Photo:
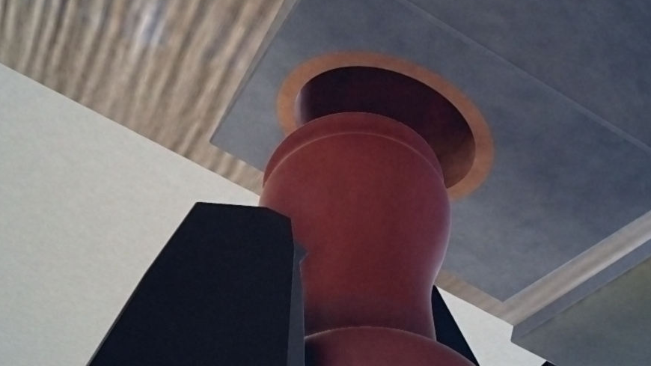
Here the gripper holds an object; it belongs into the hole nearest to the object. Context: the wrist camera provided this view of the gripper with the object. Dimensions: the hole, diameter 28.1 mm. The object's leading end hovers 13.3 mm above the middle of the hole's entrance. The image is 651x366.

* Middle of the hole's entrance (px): (383, 135)
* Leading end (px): (353, 187)
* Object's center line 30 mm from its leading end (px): (359, 341)
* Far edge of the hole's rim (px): (363, 186)
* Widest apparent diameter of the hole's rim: 188 px
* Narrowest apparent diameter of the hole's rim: 118 px
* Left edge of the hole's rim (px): (295, 102)
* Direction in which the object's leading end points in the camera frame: [-0.04, -0.52, 0.85]
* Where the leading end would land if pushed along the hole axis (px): (379, 118)
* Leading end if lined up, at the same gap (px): (357, 204)
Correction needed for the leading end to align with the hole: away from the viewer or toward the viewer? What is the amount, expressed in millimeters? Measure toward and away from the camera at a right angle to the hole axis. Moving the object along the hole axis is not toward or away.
Away, 3.4 mm
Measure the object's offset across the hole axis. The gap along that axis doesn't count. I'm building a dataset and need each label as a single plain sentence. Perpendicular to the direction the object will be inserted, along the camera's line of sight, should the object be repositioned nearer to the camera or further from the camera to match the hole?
It should be repositioned further from the camera.
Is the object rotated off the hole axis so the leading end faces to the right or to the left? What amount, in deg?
Left, 12.8°
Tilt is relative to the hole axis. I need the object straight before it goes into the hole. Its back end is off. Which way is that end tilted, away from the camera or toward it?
Toward the camera.
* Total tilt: 26.2°
